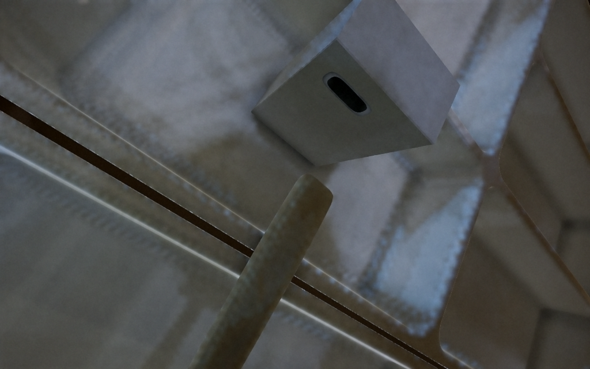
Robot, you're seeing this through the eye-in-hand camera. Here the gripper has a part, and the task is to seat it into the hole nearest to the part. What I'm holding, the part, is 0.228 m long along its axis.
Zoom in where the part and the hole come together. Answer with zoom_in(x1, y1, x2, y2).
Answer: zoom_in(130, 0, 480, 350)
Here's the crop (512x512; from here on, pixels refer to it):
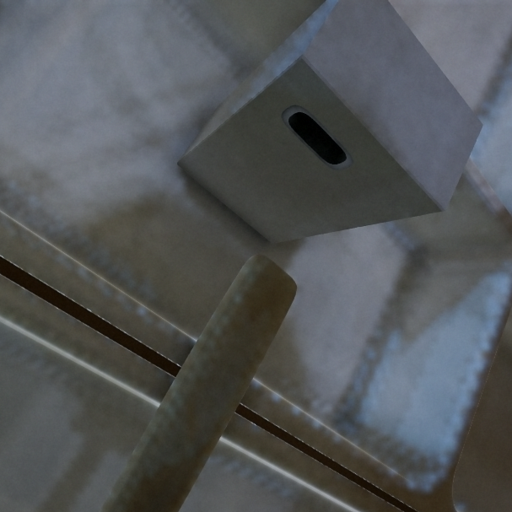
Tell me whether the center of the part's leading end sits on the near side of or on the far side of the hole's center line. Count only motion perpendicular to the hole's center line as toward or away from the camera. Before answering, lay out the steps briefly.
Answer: Leading end at [277, 267], hole at [317, 139]
Gap along the axis ≈ 31.3 mm
Pushed straight in, it lands at [334, 166]
Its miss has a component of 15.2 px to the far side
Scale that way ≈ 2.53 px/mm
Offset = 15.2 / 2.53 = 6.0 mm
=> Far side
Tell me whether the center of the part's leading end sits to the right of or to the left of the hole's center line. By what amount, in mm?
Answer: Right, 7.0 mm
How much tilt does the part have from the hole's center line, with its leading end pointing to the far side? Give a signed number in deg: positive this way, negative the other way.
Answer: 5
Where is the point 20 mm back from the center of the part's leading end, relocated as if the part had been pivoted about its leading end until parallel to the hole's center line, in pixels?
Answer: [235, 342]
